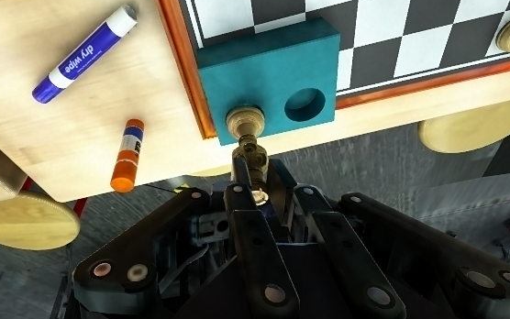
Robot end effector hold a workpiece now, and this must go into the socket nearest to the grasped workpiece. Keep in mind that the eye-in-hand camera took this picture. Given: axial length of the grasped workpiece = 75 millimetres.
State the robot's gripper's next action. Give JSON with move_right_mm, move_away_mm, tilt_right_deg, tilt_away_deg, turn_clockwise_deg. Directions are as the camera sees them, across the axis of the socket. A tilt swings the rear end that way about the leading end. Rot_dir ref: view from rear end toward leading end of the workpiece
{"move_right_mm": 0.1, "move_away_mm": 4.4, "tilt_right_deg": 4, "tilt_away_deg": 0, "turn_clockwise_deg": 0}
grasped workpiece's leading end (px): (244, 120)
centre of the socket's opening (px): (244, 119)
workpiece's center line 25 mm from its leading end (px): (247, 142)
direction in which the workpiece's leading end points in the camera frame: [0.00, -0.66, 0.75]
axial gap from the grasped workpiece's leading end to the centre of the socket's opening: 7 mm
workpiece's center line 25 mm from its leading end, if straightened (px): (250, 141)
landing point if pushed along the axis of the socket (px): (243, 115)
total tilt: 4°
